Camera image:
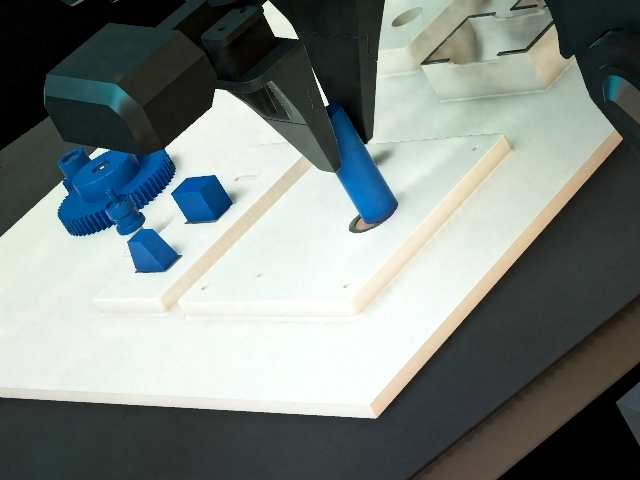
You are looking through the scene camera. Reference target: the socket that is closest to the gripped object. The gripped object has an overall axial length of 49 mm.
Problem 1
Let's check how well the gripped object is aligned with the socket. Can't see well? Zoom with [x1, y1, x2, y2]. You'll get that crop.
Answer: [300, 120, 440, 260]
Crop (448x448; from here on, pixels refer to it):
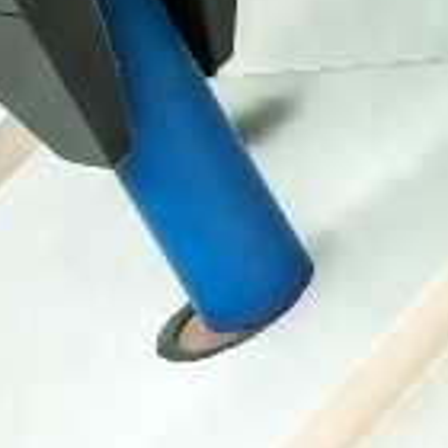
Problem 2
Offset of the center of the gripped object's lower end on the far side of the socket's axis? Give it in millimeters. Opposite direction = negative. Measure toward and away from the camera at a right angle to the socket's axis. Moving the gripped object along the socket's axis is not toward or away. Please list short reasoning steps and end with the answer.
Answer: Lower end at (261, 297), socket at (233, 310)
Gap along the axis ≈ 0.2 mm
Pushed straight in, it lands at (262, 299)
Its miss has a component of 5.3 px closer to the camera
Scale that way ≈ 3.05 px/mm
Offset = 5.3 / 3.05 = 1.7 mm
Answer: -1.7
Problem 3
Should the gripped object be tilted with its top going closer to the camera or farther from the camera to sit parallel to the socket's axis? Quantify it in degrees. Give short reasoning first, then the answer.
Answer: Lower end at (261, 297)
30 mm back along its center line: (148, 107)
If it were straight, that would be at (149, 107)
The difference has a component of 0.2 px farther from the camera
At about 2.86 px/mm, that's 0.2 / 2.86 = 0.1 mm
Its top leans asin(0.1 / 30) = 0° that way
Answer: 0 degrees
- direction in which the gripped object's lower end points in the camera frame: [0.48, 0.79, 0.38]
